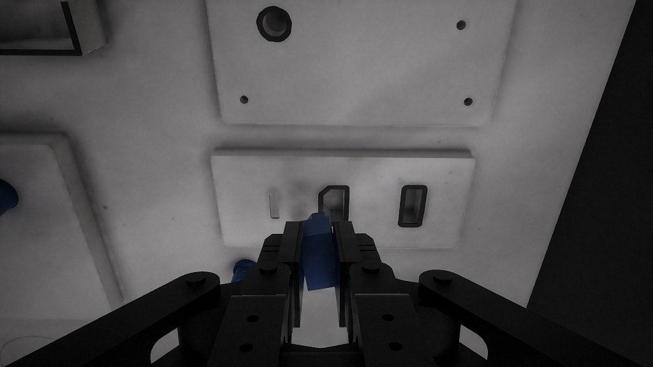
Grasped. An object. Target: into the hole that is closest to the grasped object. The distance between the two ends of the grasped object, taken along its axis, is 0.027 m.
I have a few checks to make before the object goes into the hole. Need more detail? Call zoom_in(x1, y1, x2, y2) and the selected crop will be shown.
zoom_in(240, 160, 400, 320)
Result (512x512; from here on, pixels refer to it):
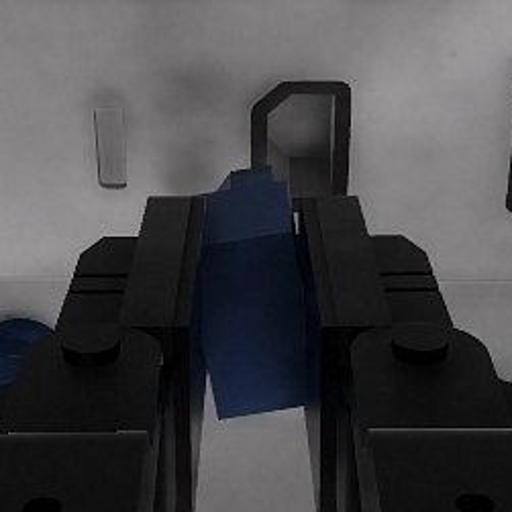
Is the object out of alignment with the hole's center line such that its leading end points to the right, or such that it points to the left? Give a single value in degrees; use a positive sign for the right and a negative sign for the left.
-1.4
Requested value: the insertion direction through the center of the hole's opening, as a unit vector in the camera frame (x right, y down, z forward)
[0.01, -0.51, 0.86]
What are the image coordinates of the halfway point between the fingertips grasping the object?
[253, 297]
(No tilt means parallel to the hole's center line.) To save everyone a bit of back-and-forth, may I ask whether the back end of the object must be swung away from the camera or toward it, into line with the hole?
Away
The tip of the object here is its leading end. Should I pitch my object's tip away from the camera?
No.
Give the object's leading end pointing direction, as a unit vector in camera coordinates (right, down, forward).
[-0.02, -0.28, 0.96]
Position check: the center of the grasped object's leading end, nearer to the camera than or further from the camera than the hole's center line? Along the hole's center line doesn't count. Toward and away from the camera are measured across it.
nearer
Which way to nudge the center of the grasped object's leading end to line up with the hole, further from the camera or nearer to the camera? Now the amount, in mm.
3.1 mm further
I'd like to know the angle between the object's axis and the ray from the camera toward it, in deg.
22.7
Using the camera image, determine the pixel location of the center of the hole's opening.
[300, 148]
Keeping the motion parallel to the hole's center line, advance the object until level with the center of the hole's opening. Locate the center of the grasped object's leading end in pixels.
[256, 130]
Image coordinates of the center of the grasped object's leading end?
[253, 232]
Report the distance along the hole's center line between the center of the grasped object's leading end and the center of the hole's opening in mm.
24.3 mm
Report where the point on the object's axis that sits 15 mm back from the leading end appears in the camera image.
[253, 282]
